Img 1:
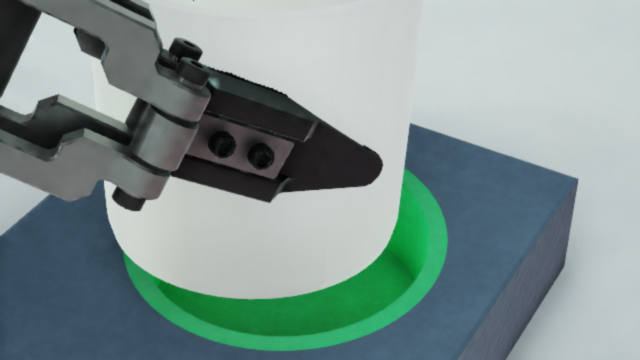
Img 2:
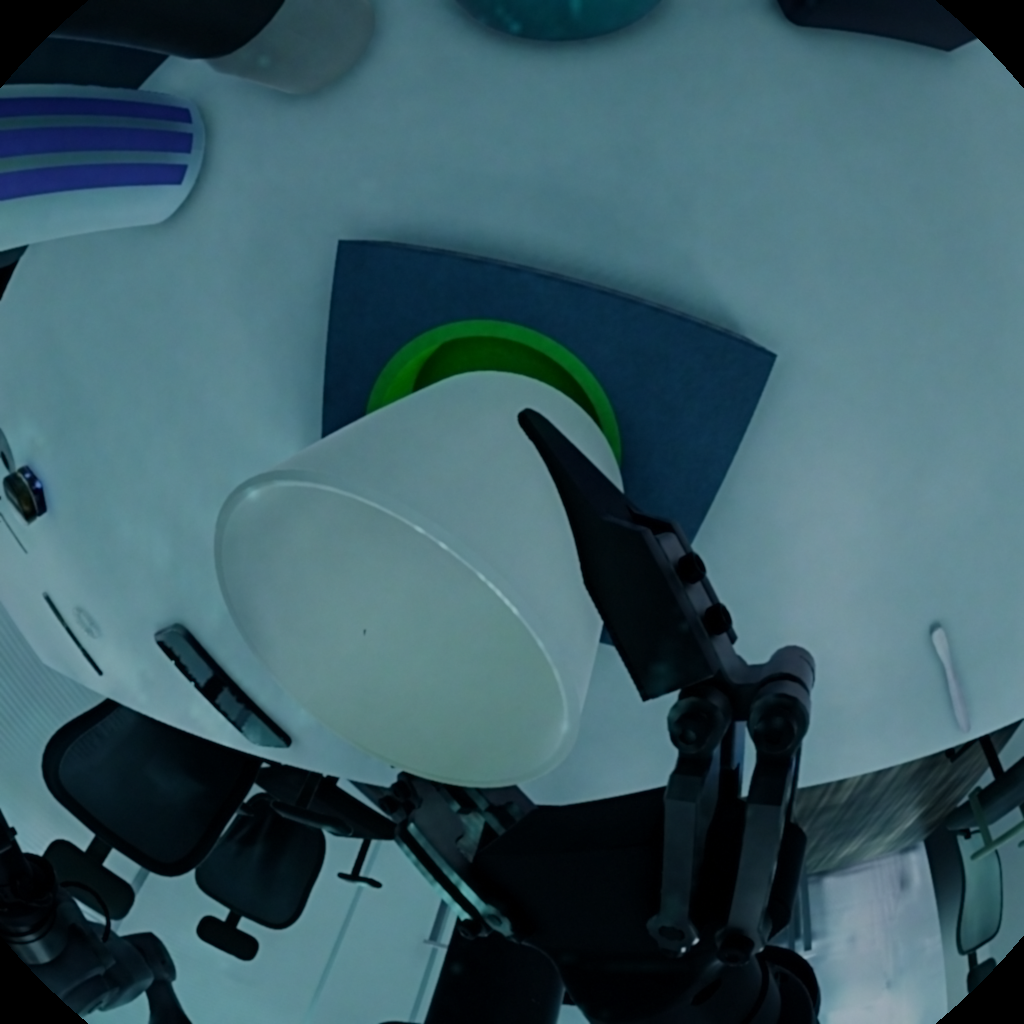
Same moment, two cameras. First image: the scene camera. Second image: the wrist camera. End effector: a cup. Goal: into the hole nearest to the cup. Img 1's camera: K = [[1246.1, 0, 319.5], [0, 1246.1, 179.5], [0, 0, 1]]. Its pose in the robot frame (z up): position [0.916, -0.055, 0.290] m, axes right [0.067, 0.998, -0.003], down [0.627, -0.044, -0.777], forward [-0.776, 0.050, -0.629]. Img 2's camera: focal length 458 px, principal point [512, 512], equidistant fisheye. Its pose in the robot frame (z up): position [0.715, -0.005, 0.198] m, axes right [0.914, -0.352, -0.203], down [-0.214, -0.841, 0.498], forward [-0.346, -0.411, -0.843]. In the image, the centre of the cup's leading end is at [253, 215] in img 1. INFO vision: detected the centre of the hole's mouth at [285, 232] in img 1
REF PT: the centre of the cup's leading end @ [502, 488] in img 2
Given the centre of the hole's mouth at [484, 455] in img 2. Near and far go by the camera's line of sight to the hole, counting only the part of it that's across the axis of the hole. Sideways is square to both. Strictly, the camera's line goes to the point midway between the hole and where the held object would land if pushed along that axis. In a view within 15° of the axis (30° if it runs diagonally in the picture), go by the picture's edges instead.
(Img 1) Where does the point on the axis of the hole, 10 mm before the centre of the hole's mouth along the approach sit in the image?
[284, 204]
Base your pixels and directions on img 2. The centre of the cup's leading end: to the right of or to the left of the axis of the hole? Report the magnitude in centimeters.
1.03 cm right
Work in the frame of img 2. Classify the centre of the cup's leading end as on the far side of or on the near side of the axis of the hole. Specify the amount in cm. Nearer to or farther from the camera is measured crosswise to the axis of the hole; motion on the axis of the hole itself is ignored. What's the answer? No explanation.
0.12 cm to the far side
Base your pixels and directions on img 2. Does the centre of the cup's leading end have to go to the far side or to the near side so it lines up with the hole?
Near side
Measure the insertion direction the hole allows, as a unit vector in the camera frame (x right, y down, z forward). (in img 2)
[0.20, -0.50, 0.84]
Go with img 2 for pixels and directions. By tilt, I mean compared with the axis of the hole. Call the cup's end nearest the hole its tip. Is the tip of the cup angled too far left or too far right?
Too far right
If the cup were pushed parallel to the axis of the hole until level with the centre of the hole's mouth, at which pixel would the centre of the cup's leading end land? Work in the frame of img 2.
[510, 473]
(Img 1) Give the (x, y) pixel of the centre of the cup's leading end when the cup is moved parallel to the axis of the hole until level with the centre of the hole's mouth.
[255, 247]
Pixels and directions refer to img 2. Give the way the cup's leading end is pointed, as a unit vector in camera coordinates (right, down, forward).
[0.32, -0.48, 0.82]
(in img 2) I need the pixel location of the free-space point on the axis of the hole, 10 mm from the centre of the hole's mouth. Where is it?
[476, 467]
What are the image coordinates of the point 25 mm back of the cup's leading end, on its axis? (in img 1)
[254, 134]
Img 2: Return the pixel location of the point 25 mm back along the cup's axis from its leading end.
[470, 529]
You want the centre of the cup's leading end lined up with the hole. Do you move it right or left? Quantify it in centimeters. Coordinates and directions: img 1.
0.84 cm right
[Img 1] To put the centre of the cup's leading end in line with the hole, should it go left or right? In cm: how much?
0.84 cm right
